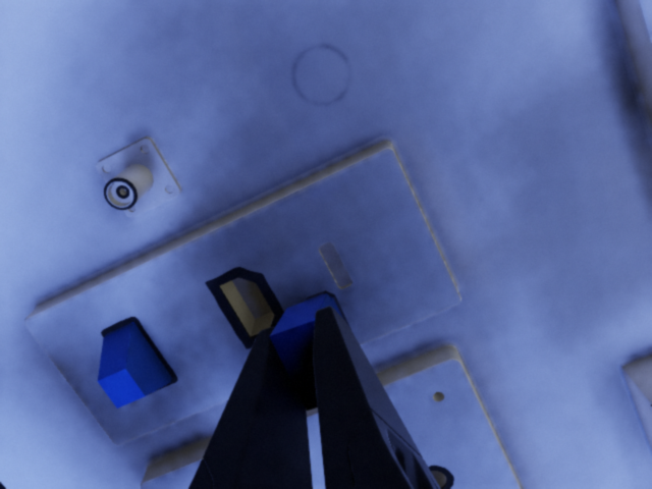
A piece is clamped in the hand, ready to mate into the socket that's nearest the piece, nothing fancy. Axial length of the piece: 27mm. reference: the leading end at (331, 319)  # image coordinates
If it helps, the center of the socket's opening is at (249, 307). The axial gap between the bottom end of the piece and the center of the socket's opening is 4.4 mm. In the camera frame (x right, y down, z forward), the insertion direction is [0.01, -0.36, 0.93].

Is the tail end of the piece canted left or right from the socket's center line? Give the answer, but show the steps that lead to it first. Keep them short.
Leading end at (331, 319)
20 mm back along its center line: (315, 353)
If it were straight, that would be at (331, 358)
The difference has a component of 15.7 px left
At about 4.06 px/mm, that's 15.7 / 4.06 = 3.9 mm
Its tail end leans asin(3.9 / 20) = 11° that way, so its leading end points right
Answer: Left
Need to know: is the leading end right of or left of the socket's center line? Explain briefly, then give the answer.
Leading end at (331, 319), socket at (249, 307)
Gap along the axis ≈ 4.4 mm
Pushed straight in, it lands at (331, 311)
Its miss has a component of 82.2 px right
Scale that way ≈ 3.53 px/mm
Offset = 82.2 / 3.53 = 23.3 mm
Answer: Right
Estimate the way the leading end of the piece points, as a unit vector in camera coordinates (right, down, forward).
[0.20, -0.31, 0.93]
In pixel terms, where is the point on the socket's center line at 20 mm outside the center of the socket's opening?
(238, 343)
